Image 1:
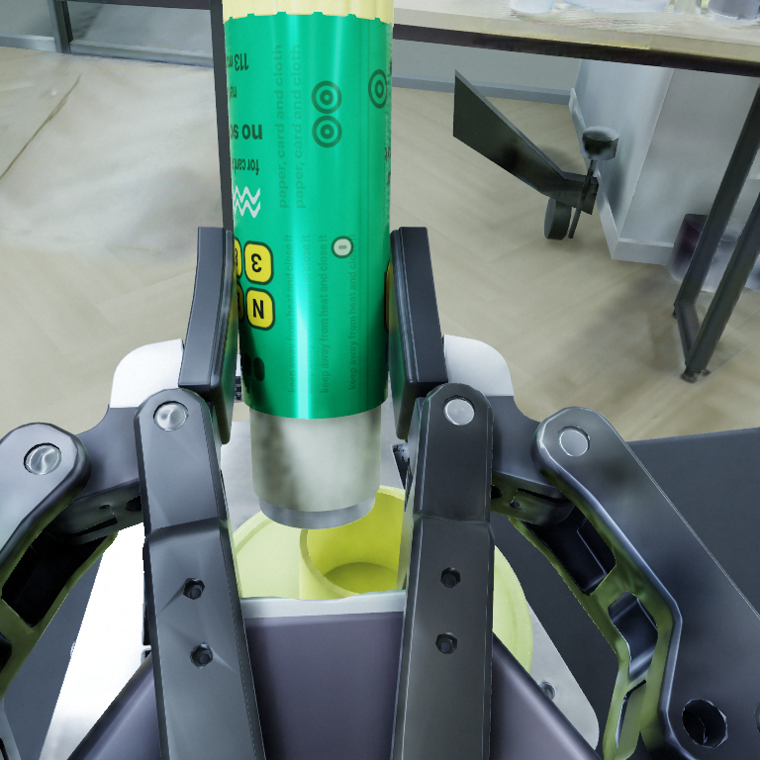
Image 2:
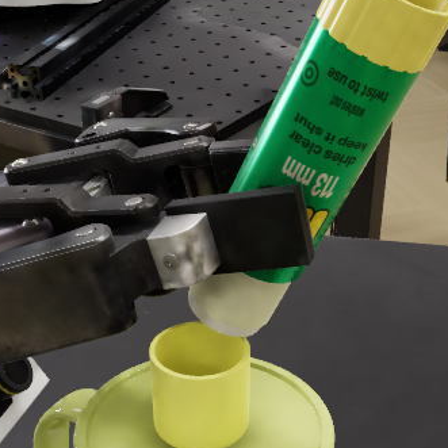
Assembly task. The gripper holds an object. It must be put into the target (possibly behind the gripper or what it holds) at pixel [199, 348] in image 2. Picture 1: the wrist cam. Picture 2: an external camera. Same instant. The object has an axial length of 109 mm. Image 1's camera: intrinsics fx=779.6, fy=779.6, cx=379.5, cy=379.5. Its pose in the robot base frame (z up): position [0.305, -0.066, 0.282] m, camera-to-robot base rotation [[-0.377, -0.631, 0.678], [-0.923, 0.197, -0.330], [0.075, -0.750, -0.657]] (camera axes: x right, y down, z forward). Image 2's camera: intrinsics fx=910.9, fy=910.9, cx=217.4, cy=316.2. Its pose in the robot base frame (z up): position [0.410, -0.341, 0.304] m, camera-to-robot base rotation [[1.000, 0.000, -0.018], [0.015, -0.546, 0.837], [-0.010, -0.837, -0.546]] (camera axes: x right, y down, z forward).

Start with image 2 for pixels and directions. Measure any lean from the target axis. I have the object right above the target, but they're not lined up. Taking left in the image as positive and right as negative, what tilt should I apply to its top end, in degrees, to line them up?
23°
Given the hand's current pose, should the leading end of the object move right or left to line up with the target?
Left
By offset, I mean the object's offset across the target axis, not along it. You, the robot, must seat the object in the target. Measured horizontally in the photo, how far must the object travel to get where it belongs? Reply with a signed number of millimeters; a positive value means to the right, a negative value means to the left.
-7.7 mm
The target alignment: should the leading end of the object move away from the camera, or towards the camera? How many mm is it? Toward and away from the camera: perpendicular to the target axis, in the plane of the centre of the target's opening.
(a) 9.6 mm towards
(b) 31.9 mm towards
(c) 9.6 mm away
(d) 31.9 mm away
a
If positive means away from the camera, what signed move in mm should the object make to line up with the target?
-9.6 mm
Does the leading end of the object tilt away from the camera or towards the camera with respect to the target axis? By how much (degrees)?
Away, 7°
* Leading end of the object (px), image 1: [317, 503]
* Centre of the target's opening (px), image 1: [370, 540]
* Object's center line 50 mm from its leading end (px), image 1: [313, 271]
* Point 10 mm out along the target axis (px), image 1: [373, 511]
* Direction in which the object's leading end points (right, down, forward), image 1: [-0.01, 0.95, 0.30]
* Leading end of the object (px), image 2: [224, 309]
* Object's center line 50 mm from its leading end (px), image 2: [294, 180]
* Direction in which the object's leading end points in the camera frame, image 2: [-0.38, 0.71, 0.59]
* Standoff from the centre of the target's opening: 7.9 mm
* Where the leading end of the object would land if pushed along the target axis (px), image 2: [224, 330]
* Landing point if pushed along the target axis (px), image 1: [316, 526]
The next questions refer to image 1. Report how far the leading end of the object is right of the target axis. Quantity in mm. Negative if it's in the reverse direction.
-12.0
